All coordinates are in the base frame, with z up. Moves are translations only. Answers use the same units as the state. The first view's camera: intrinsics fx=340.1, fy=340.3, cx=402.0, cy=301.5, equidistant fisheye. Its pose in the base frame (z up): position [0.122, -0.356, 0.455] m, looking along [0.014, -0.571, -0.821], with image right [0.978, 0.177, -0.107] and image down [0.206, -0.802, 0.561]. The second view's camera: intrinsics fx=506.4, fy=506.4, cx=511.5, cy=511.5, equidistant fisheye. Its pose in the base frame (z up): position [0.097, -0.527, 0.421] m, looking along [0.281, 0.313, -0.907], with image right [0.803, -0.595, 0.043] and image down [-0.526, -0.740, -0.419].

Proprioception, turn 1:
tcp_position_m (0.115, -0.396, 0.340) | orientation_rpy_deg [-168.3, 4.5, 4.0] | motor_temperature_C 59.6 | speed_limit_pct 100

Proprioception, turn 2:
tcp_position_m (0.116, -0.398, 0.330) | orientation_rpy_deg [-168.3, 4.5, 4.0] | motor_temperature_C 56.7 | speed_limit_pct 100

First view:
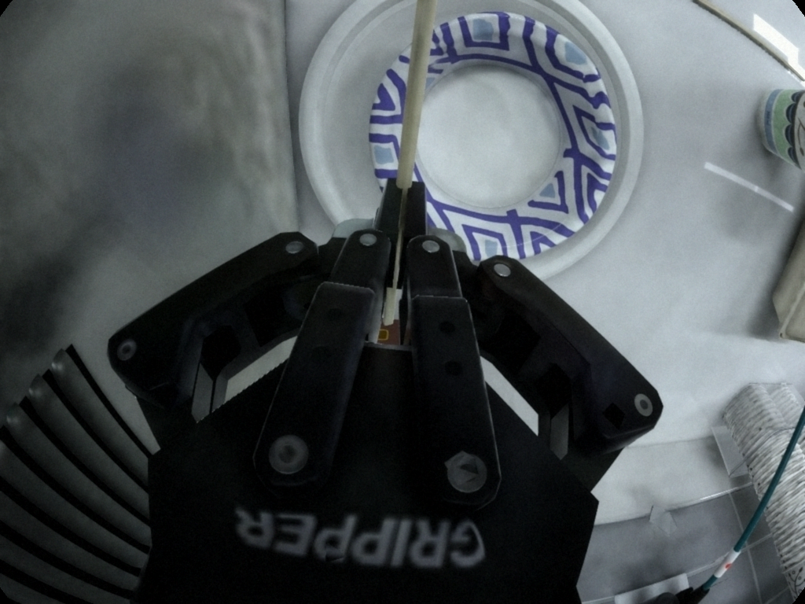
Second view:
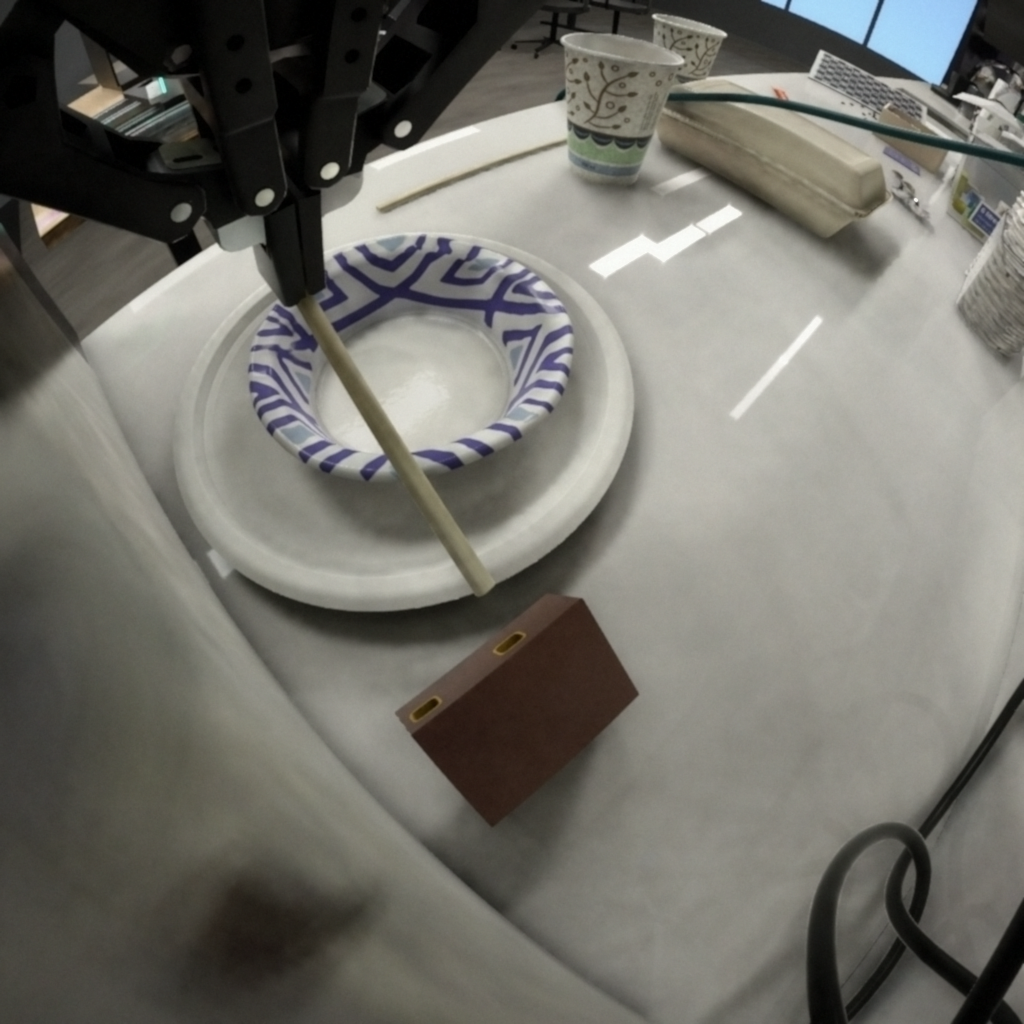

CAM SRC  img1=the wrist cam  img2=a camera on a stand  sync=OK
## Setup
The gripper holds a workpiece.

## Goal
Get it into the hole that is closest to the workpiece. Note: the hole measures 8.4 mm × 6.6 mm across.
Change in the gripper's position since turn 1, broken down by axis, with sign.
(0.001, -0.002, -0.010)
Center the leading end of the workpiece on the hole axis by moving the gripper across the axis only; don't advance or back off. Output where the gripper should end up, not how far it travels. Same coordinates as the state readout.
(0.113, -0.400, 0.333)
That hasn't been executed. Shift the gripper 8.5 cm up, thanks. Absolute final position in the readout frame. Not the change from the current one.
(0.116, -0.398, 0.415)
